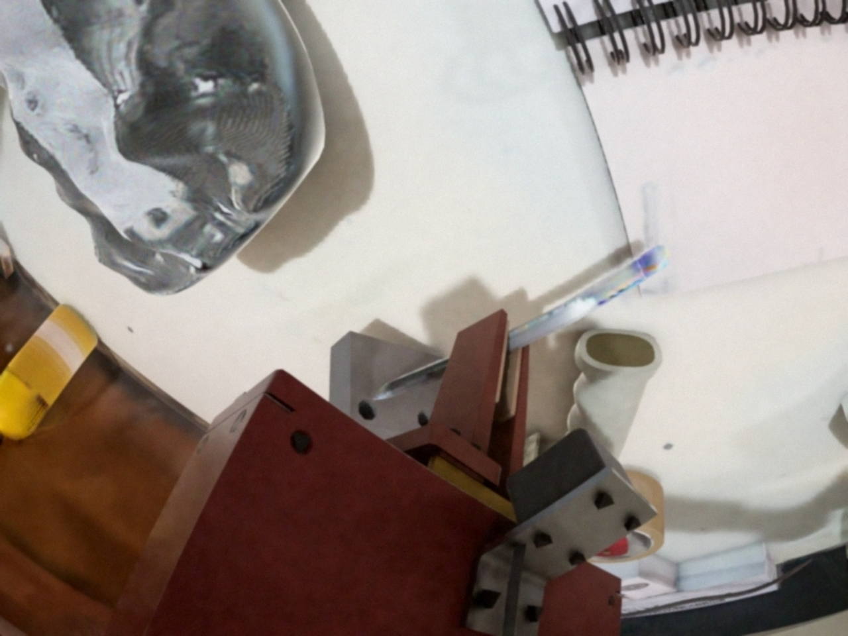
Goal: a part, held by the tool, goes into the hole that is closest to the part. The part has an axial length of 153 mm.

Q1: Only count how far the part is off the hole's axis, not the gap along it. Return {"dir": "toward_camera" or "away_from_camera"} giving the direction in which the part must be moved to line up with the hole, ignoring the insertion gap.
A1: {"dir": "toward_camera"}

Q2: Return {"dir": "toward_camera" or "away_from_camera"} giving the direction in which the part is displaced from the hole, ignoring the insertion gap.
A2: {"dir": "away_from_camera"}

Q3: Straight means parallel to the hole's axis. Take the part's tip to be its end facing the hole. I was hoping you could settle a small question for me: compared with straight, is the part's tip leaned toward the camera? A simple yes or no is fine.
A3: Yes

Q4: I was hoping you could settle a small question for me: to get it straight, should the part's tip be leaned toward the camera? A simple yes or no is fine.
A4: No

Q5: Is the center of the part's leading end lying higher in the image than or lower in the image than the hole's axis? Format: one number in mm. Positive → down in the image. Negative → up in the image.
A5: -4.0

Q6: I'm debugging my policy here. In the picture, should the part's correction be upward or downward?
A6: Downward

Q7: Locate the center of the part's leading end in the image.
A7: [372, 398]

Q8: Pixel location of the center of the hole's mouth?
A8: [367, 409]

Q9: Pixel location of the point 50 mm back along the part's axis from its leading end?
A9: [442, 365]

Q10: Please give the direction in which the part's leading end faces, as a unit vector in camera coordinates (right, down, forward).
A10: [-0.68, 0.40, 0.61]

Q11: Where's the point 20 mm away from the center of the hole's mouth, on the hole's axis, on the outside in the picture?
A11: [389, 397]

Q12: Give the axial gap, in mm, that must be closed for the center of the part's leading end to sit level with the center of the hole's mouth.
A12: 3.6 mm

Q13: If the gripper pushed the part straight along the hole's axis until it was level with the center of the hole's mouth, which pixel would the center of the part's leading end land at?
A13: [368, 400]

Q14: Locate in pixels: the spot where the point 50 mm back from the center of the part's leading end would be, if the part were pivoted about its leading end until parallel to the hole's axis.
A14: [434, 361]
